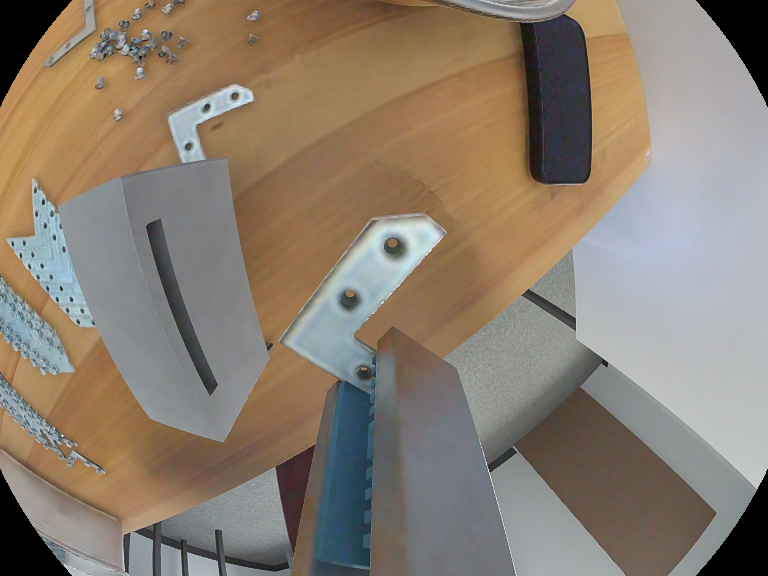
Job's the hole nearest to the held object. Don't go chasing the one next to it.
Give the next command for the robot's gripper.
Tilt the held object's back end 5 degrees toward the bottom of the picture, pivoting on its leading end. Move the held object 3.7 mm toward the top of the picture and 7.1 mm toward the viewer. Then guide it straight in.
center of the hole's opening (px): [182, 318]
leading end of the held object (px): [278, 340]
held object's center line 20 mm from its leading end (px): [357, 335]
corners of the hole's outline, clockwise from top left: [145, 224], [160, 218], [218, 384], [210, 396]
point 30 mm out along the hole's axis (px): [278, 324]
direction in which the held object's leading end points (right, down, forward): [-0.99, 0.09, 0.07]
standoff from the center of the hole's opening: 26.9 mm
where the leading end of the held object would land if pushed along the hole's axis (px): [197, 333]
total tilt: 5 degrees
